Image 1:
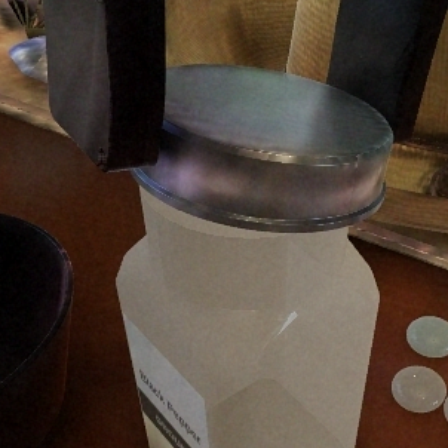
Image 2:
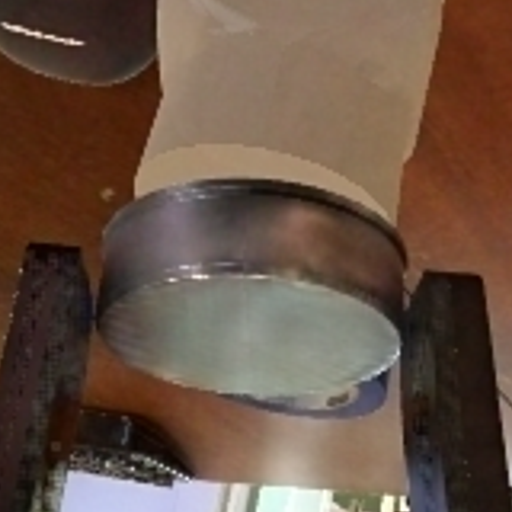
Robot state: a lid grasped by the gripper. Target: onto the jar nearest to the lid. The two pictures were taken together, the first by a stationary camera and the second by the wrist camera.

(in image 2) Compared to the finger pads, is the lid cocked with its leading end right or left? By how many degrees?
0°

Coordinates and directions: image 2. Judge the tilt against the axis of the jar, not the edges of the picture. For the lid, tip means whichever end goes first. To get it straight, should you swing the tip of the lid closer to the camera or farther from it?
closer

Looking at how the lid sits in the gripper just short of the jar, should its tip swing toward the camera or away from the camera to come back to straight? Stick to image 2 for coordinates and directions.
Its tip should swing 2° toward the camera.

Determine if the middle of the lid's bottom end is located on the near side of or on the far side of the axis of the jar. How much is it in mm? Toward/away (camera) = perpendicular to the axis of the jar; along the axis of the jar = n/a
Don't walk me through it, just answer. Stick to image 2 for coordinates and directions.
Far side, 4.6 mm
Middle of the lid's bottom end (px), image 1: [263, 170]
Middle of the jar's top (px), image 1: [250, 176]
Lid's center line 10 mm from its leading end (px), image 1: [269, 116]
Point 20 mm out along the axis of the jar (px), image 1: [246, 71]
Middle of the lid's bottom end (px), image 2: [254, 257]
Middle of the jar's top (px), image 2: [261, 218]
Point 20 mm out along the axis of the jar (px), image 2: [229, 360]
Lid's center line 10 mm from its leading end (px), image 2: [249, 326]
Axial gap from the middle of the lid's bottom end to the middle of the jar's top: 3.7 mm
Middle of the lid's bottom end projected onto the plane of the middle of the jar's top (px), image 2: [259, 233]
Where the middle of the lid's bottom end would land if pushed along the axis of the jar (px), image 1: [264, 188]

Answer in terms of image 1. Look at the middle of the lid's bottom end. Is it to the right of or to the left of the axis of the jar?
Right

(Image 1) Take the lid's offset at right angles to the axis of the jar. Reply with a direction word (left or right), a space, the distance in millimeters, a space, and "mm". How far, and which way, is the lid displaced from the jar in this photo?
right 2.4 mm
